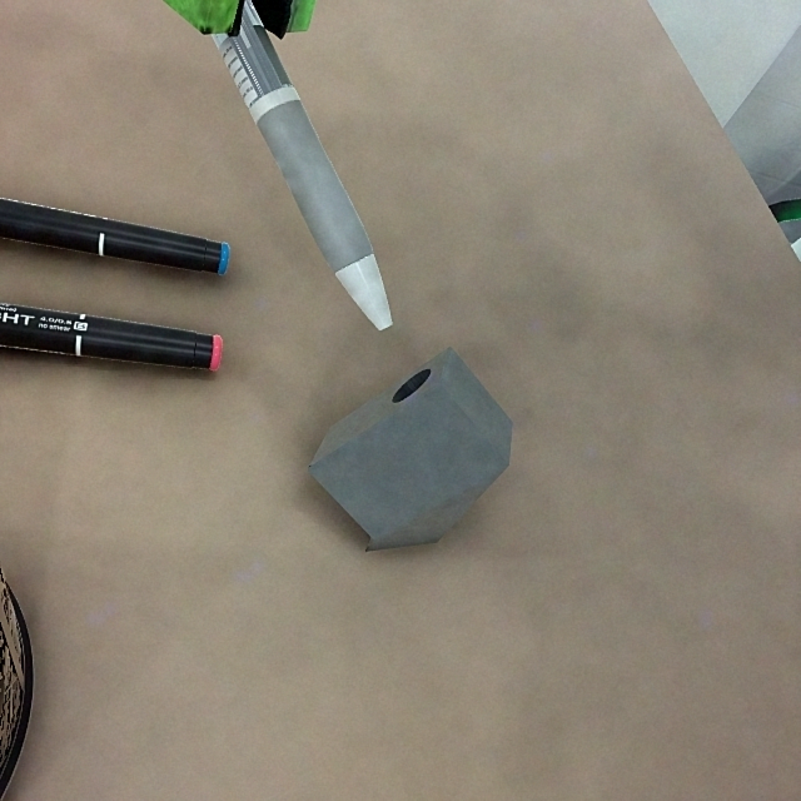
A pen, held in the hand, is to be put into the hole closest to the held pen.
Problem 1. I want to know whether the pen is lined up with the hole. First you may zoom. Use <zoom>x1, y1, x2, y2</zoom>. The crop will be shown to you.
<zoom>210, 170, 500, 460</zoom>
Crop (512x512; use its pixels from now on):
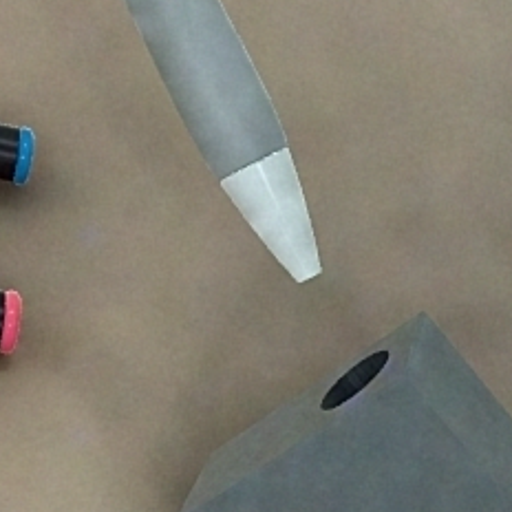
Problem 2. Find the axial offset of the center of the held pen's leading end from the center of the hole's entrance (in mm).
13.6 mm
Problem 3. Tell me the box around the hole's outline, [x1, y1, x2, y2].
[320, 350, 389, 410]
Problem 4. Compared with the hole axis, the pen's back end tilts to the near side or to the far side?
far side
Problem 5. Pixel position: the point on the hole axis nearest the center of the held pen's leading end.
(286, 300)
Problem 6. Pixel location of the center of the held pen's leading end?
(310, 277)
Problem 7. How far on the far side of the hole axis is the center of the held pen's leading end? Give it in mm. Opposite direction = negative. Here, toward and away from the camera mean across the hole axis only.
+1.5
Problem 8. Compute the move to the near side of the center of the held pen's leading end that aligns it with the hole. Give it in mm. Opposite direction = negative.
+1.5
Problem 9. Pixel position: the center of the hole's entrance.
(354, 380)
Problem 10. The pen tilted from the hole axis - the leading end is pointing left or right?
left
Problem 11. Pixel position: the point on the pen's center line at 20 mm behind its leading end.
(237, 132)
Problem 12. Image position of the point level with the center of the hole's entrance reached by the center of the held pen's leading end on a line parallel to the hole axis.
(377, 356)
